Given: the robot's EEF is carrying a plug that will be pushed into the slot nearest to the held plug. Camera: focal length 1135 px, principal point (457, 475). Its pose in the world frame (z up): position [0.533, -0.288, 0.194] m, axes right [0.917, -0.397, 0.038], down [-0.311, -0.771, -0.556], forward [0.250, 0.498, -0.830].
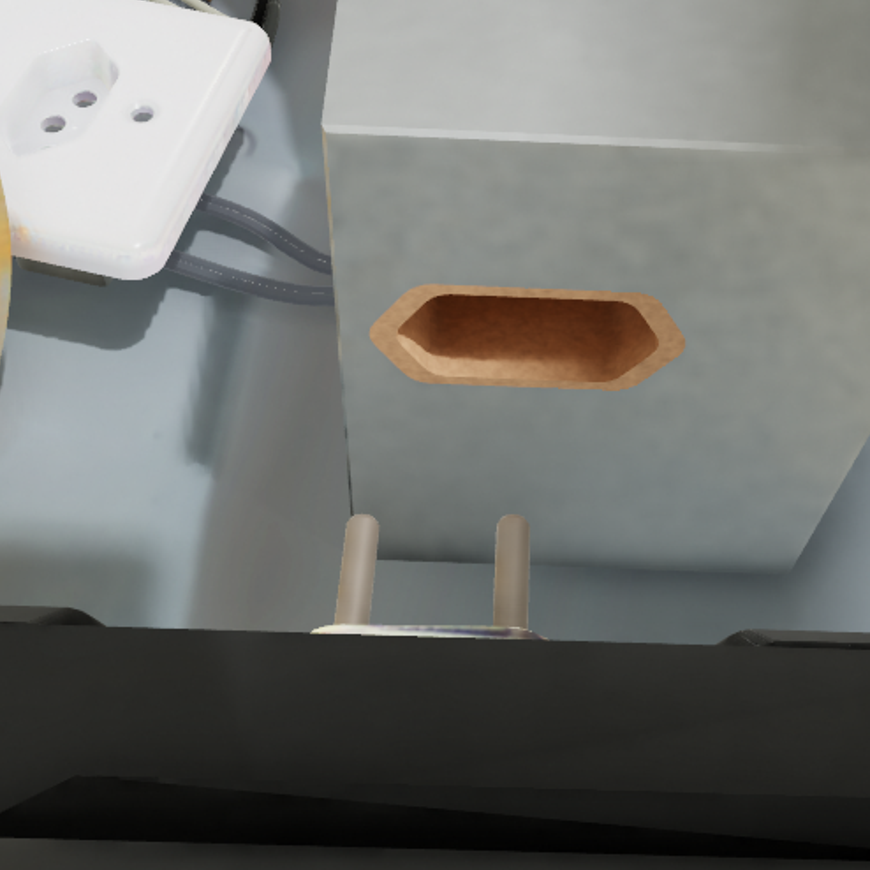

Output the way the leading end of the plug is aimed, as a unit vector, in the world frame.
[0.44, 0.90, 0.01]

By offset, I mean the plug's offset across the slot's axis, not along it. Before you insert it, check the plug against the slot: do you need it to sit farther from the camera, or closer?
Farther

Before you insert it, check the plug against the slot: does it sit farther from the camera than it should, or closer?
Closer

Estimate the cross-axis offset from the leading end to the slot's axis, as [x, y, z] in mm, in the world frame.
[11.2, -5.1, 0.0]

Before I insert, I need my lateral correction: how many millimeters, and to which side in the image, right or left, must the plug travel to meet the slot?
12.2 mm, right

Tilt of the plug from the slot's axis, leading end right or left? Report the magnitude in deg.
right, 2°

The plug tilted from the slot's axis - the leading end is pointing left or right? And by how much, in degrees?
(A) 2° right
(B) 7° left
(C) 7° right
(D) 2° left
A

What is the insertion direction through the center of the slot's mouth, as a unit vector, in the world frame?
[0.41, 0.91, 0.00]
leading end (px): (438, 518)
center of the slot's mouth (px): (527, 340)
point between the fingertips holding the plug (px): (414, 822)
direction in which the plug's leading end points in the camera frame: [0.05, -0.83, 0.55]
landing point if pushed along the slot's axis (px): (444, 337)
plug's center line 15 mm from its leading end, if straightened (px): (434, 620)
